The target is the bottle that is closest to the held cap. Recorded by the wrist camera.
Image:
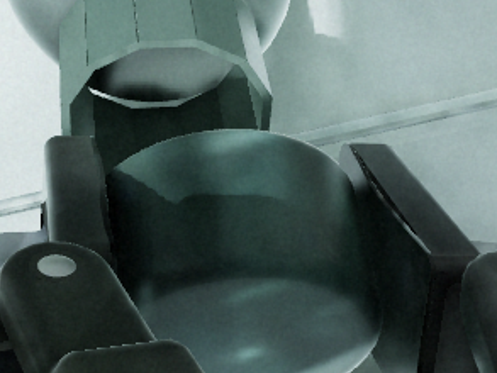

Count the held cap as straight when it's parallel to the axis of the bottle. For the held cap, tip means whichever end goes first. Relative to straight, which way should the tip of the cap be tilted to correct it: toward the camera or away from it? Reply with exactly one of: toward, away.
away
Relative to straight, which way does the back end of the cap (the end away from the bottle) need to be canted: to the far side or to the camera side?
Camera side
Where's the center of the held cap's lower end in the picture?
(218, 203)
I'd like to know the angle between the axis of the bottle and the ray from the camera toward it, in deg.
43°
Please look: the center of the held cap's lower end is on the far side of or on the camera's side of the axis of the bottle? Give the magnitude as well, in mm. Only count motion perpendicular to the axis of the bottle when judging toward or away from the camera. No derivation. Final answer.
Far side, 3 mm
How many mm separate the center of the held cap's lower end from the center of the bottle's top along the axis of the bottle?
16 mm
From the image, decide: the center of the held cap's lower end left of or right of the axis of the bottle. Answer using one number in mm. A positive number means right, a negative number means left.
6
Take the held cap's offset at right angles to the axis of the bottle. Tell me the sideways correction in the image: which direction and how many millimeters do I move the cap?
Left, 6 mm
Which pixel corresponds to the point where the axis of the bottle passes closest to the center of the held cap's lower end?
(175, 195)
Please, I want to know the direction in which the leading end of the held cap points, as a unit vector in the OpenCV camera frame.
[0.00, -0.68, 0.74]
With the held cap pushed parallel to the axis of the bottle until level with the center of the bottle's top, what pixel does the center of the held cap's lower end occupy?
(205, 129)
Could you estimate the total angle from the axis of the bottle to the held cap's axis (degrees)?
5°
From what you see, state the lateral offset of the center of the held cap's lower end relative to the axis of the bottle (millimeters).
7 mm
